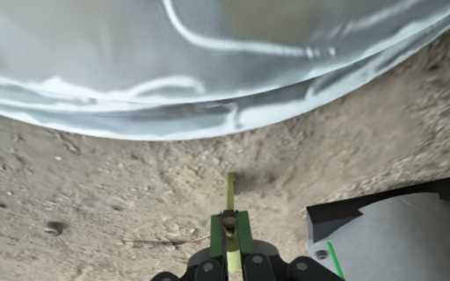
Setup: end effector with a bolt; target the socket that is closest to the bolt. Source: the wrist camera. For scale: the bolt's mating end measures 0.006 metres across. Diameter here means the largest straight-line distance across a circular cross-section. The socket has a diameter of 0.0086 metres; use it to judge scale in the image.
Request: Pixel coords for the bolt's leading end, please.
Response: (230, 232)
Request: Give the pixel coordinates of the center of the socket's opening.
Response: (230, 234)
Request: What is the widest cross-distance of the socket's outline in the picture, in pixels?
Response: 12
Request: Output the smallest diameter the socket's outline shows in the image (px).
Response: 12
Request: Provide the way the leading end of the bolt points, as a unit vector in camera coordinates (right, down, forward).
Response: [0.05, 0.67, 0.74]
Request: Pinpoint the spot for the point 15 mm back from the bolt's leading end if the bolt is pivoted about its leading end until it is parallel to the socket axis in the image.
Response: (229, 221)
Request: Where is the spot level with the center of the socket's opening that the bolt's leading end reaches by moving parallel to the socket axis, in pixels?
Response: (230, 233)
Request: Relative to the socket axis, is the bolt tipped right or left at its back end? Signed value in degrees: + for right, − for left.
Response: -0.5
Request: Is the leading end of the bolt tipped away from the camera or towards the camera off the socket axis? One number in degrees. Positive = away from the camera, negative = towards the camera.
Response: +4.8
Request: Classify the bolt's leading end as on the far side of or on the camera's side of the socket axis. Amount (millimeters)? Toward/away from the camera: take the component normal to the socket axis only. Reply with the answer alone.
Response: 0.4 mm to the far side
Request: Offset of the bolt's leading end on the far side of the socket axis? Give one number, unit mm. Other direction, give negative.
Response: +0.4
